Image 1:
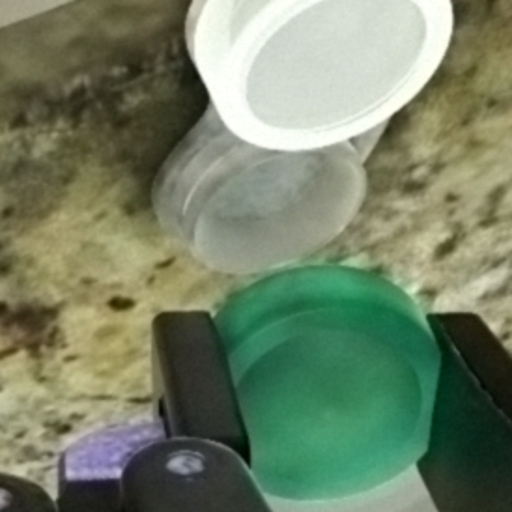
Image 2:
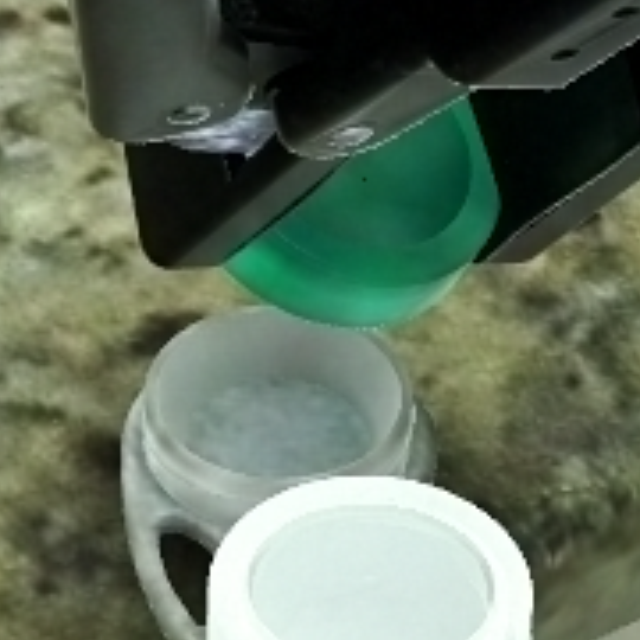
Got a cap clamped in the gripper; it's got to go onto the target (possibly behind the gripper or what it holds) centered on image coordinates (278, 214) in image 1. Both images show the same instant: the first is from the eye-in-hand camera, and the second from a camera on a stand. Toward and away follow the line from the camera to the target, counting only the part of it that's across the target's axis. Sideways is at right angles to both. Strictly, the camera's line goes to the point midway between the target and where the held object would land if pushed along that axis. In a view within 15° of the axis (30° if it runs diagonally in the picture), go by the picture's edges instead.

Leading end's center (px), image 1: (313, 365)
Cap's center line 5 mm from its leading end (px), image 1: (319, 388)
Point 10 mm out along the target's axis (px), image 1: (305, 269)
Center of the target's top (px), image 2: (278, 392)
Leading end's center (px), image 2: (322, 193)
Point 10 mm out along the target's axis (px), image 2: (279, 316)
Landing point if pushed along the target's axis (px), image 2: (316, 376)
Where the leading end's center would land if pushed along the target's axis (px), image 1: (248, 224)
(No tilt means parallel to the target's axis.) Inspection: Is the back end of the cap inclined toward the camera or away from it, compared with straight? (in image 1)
The back end is inclined 25° toward the camera.
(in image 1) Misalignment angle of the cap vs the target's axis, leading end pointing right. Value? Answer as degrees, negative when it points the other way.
5
